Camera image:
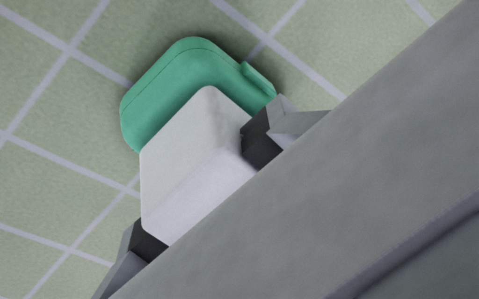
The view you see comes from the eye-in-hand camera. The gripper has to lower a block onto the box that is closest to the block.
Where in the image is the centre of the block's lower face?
[209, 148]

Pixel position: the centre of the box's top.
[215, 143]

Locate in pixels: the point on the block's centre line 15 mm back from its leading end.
[214, 176]

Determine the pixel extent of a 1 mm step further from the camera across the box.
2.4

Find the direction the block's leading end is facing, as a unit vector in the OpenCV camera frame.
[-0.13, -0.53, 0.84]

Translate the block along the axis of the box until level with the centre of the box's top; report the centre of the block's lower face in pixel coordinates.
[207, 138]

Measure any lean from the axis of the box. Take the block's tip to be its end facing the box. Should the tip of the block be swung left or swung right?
It should be swung left.

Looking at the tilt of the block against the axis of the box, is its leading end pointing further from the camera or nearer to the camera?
further

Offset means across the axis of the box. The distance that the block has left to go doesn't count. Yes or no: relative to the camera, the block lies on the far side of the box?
No

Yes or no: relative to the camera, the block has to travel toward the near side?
No

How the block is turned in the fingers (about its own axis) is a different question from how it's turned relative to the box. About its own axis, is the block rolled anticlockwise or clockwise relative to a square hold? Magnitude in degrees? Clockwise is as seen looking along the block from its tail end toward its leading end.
2° anticlockwise

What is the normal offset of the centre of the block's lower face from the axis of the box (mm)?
4
